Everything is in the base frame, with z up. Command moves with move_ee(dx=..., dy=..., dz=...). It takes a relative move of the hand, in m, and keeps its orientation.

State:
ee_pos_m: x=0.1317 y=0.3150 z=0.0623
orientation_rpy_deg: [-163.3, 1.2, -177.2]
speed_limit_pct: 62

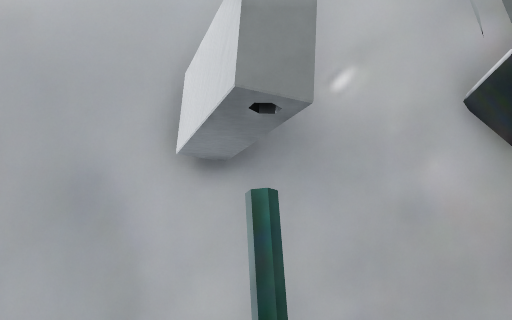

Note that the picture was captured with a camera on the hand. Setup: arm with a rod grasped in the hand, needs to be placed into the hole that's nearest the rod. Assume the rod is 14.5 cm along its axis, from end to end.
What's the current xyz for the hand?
x=0.1317 y=0.3150 z=0.0623

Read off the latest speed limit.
62%
